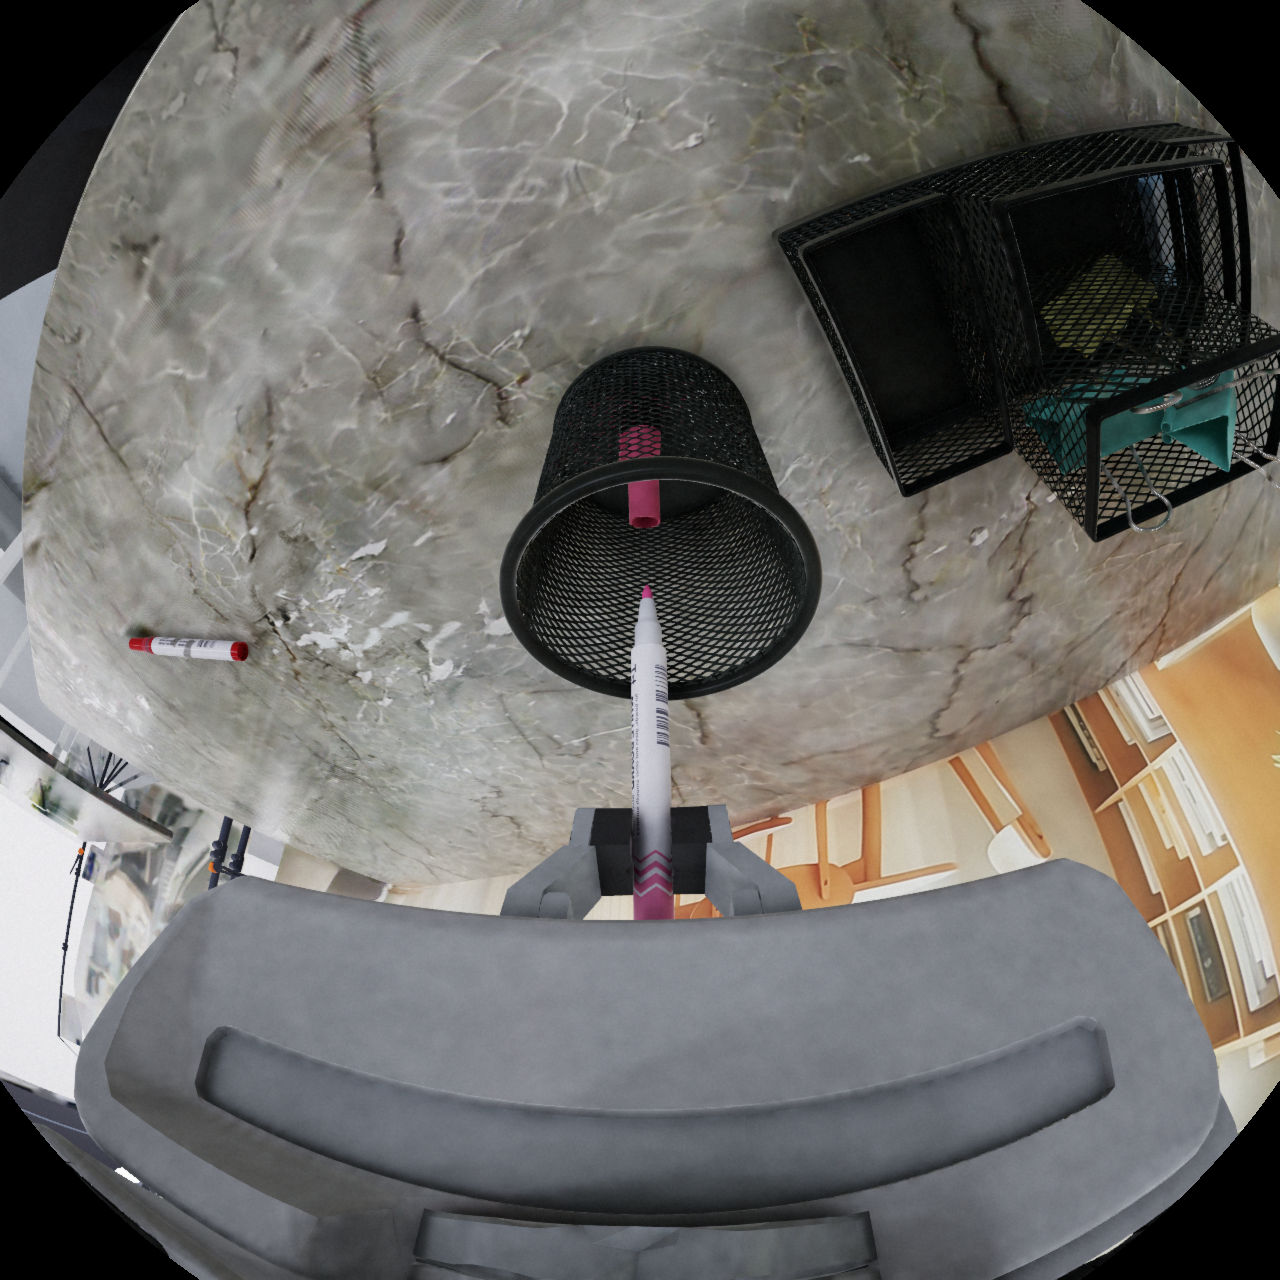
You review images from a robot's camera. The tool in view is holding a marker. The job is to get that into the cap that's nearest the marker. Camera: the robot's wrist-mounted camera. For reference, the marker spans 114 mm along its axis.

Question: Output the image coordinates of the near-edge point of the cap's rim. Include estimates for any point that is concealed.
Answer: (644, 516)
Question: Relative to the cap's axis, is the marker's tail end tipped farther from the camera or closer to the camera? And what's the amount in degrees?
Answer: Closer, 17°
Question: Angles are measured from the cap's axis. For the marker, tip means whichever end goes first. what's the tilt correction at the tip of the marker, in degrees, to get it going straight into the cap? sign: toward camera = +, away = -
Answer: +17°
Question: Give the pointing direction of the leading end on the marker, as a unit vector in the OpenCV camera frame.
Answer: [-0.01, -0.88, 0.47]
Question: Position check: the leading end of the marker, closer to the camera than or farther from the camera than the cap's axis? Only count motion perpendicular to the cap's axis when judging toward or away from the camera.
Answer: Closer
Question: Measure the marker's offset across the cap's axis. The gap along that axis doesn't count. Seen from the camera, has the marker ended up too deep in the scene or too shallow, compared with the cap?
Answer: Too shallow
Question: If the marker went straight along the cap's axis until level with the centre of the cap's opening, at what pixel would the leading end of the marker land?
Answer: (644, 520)
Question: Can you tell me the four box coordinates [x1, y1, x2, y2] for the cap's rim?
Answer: [631, 516, 658, 527]
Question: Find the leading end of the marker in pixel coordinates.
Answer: (646, 585)
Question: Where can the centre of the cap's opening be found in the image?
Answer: (644, 522)
